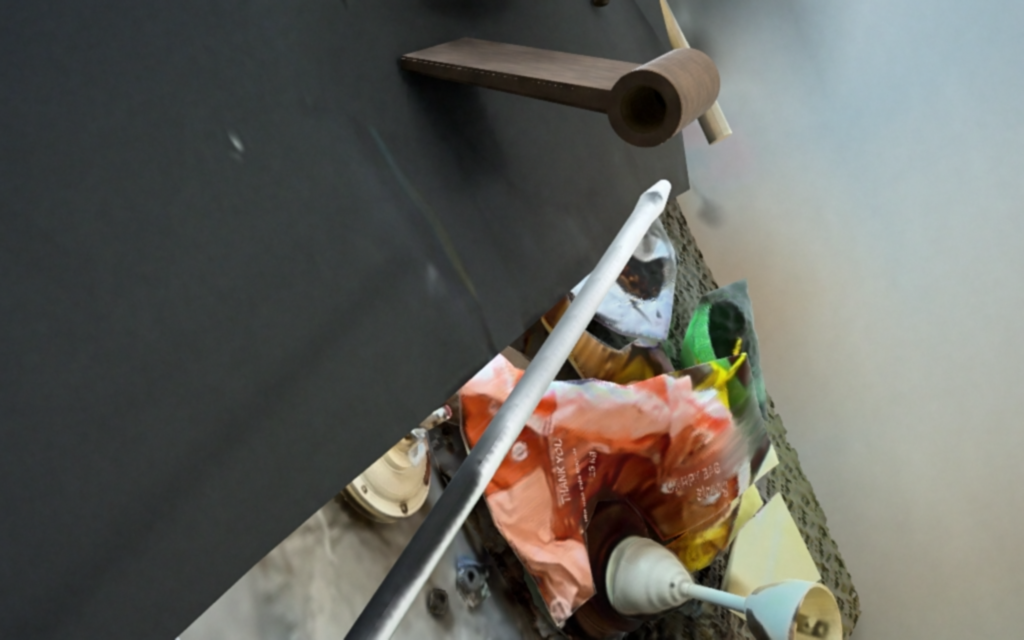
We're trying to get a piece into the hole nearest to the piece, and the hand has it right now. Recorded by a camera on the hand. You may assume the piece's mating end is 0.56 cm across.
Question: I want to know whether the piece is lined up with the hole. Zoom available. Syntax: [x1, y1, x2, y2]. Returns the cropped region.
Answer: [540, 50, 780, 290]
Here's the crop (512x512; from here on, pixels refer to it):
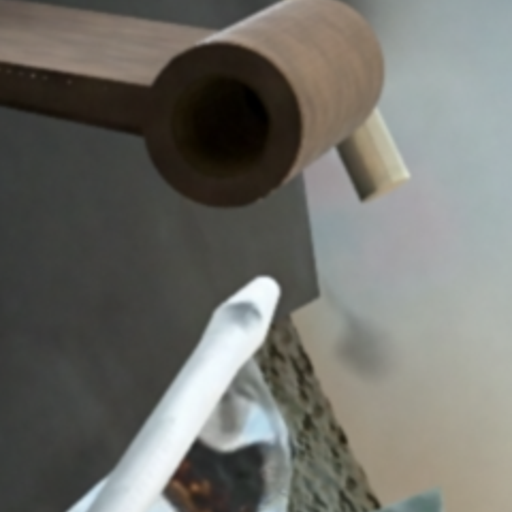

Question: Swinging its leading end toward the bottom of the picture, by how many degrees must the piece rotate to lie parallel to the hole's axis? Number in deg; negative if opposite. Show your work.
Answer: Leading end at (264,290)
50 mm back along its center line: (140,483)
If it were straight, that would be at (114,420)
The difference has a component of 60.8 px toward the bottom of the picture
At about 11.16 px/mm, that's 60.8 / 11.16 = 5.4 mm
Its rear end leans asin(5.4 / 50) = 6° that way, so its leading end points toward the top of the picture
Answer: +6

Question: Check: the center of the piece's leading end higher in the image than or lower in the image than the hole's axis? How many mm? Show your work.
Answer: Leading end at (264,290), hole at (221,126)
Gap along the axis ≈ 23.3 mm
Pushed straight in, it lands at (318,243)
Its miss has a component of 110.2 px toward the bottom of the picture
Scale that way ≈ 9.03 px/mm
Offset = 110.2 / 9.03 = 12.2 mm
Answer: lower, 12.2 mm

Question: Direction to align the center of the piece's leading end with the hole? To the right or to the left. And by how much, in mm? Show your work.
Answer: Leading end at (264,290), hole at (221,126)
Gap along the axis ≈ 23.3 mm
Pushed straight in, it lands at (318,243)
Its miss has a component of 102.4 px to the right
Scale that way ≈ 8.89 px/mm
Offset = 102.4 / 8.89 = 11.5 mm
Answer: left, 11.5 mm
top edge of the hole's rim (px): (223,77)
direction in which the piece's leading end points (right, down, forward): [0.32, -0.42, 0.85]
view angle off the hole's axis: 18°
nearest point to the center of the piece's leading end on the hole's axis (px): (159,164)
